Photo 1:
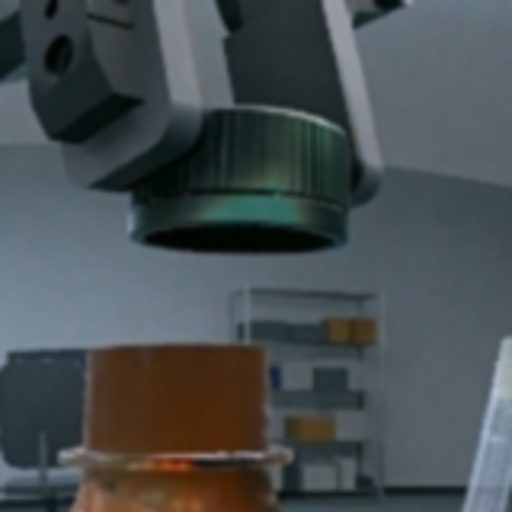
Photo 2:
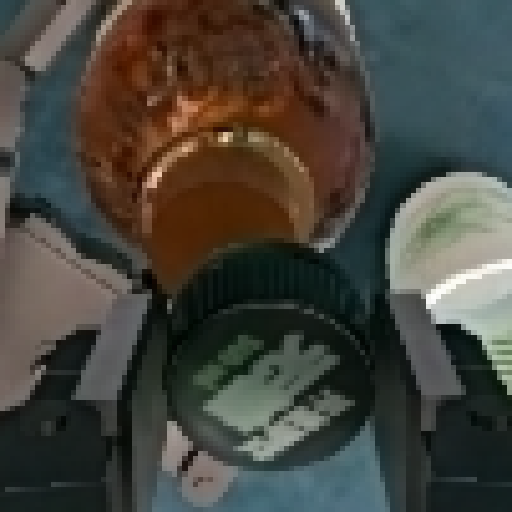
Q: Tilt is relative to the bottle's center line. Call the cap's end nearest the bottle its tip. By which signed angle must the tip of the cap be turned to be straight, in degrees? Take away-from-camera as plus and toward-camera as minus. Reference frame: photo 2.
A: +2°
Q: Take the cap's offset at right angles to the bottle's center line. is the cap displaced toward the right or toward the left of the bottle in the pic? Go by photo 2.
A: toward the right
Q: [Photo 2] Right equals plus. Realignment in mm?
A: -8 mm
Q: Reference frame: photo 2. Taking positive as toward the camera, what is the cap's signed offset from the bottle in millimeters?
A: -4 mm
